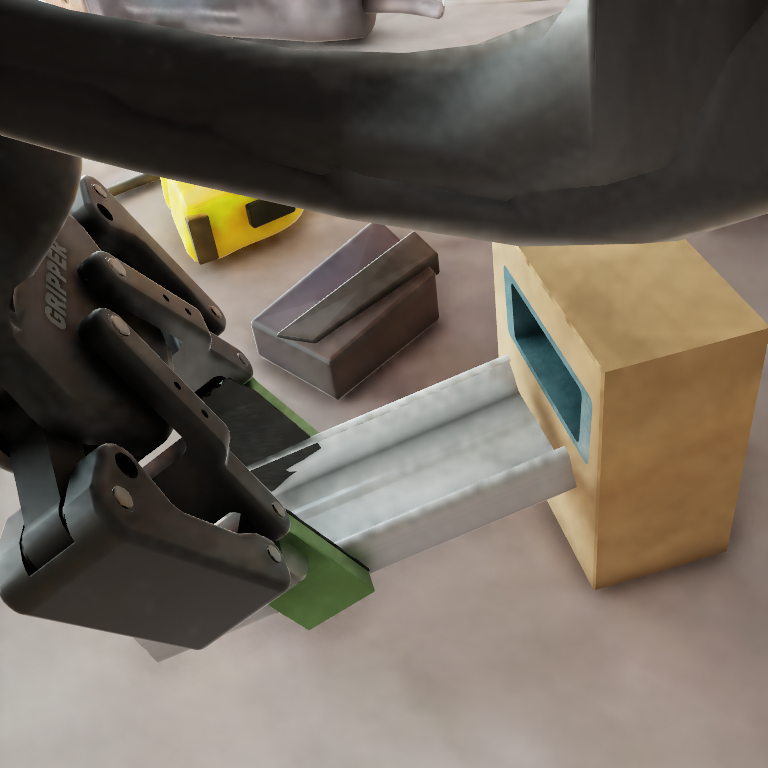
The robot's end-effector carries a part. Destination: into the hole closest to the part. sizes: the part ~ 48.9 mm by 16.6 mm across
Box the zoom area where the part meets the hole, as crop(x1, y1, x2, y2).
crop(240, 180, 680, 620)
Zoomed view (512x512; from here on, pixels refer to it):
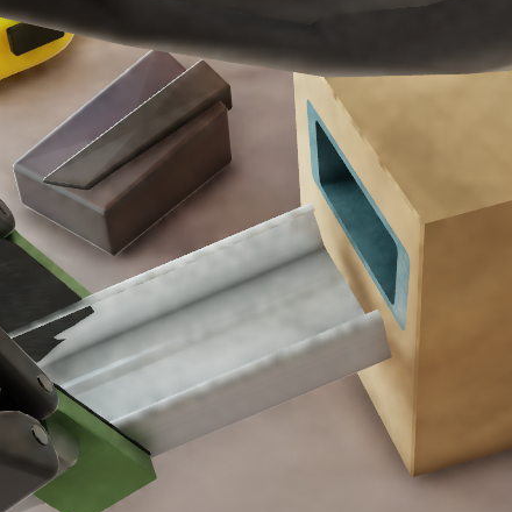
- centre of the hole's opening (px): x=353, y=210
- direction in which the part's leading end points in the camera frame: [0.92, -0.39, -0.01]
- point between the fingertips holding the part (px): x=96, y=409
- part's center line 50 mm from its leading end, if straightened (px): x=159, y=330
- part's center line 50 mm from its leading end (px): x=167, y=354
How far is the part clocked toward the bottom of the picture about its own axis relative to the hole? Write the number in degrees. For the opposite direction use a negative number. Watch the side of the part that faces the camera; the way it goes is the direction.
-3
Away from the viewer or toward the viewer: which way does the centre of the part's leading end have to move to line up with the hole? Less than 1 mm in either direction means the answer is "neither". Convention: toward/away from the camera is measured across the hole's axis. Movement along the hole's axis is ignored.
toward
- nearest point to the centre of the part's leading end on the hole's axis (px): x=336, y=214
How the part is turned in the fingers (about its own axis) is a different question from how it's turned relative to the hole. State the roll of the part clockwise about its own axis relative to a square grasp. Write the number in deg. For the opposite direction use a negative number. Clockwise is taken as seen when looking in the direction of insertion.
-3
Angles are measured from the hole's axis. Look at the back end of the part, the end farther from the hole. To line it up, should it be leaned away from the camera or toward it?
Toward it
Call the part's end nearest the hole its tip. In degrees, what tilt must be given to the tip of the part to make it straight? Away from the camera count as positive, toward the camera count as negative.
+7°
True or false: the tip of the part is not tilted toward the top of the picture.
False
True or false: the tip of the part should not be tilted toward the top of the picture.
True
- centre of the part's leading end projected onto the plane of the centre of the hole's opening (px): x=366, y=273
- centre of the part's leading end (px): x=350, y=277
